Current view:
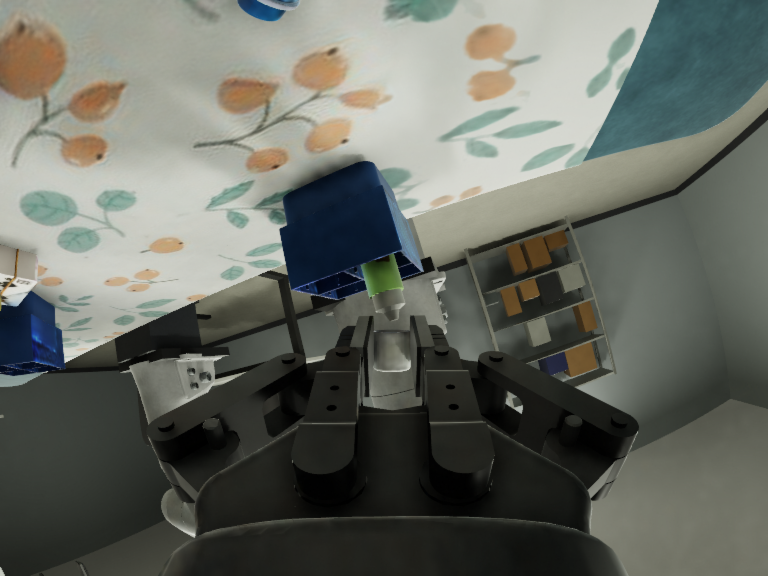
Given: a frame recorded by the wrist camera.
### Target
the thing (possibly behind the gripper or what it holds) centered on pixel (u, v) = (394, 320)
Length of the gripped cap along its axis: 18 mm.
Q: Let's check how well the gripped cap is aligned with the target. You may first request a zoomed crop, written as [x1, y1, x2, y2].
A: [330, 310, 430, 410]
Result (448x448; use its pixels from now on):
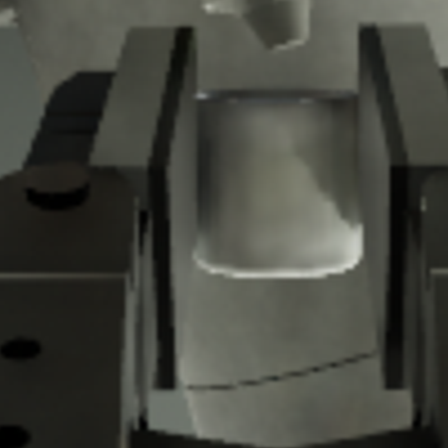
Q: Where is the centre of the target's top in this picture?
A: (287, 45)
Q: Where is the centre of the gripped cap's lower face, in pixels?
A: (276, 93)
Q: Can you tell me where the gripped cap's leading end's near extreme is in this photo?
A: (274, 100)
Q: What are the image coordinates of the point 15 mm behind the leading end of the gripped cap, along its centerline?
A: (277, 233)
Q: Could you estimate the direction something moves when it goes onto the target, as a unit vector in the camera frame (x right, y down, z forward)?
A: [-0.27, -0.95, 0.19]
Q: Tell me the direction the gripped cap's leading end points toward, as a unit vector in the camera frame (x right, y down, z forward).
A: [-0.01, -1.00, 0.05]
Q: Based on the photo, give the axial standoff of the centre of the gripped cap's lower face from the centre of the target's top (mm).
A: 5.1 mm
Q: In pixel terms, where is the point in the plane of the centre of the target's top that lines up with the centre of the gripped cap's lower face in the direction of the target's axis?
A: (263, 47)
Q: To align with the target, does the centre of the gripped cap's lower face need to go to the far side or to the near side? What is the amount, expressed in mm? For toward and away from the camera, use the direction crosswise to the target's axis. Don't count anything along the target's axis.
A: Unclear from this view: probably between 4.0 mm to the near side and 19.0 mm to the far side. A closer look or another angle would help.
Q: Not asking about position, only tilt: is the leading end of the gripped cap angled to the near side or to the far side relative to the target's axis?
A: Near side
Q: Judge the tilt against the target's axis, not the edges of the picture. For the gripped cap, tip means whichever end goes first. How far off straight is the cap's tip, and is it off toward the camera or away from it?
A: 8°, toward the camera
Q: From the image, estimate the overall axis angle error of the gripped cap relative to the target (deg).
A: 17 degrees
